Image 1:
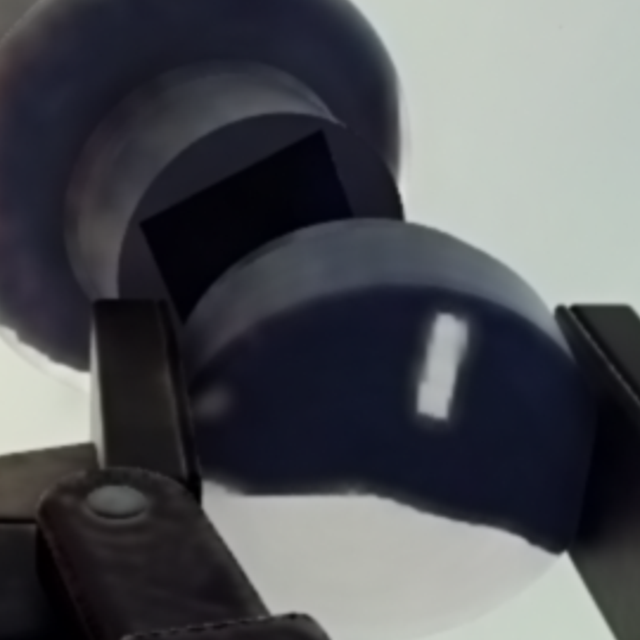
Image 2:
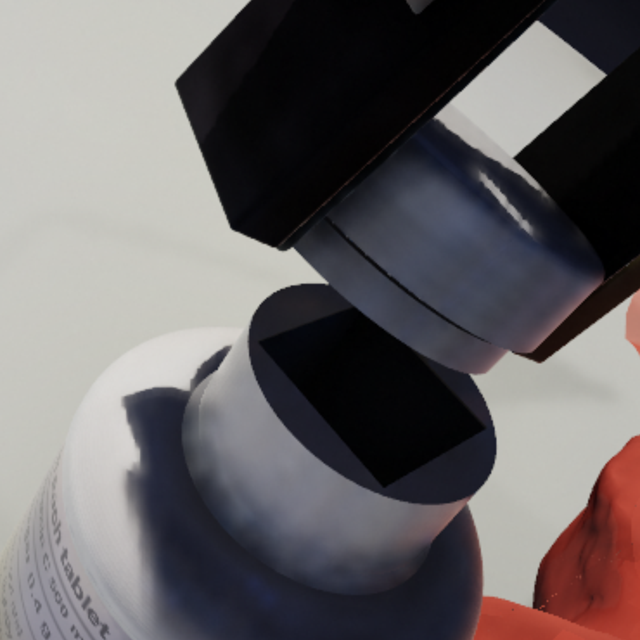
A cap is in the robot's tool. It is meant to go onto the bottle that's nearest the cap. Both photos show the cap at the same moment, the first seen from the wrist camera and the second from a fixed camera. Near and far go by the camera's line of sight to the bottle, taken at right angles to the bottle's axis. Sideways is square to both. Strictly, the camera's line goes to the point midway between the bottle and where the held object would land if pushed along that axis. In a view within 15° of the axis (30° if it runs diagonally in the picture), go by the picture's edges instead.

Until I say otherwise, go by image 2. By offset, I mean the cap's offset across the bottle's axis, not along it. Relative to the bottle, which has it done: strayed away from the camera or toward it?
away

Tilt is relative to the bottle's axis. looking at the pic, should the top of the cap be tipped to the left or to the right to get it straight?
left

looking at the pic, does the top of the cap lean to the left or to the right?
right

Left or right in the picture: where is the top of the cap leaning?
Right

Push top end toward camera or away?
toward

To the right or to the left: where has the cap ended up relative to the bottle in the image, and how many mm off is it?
To the left, 9.3 mm

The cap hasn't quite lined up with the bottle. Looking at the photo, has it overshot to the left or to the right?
It has overshot to the left.

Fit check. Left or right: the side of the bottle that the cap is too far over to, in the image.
Left
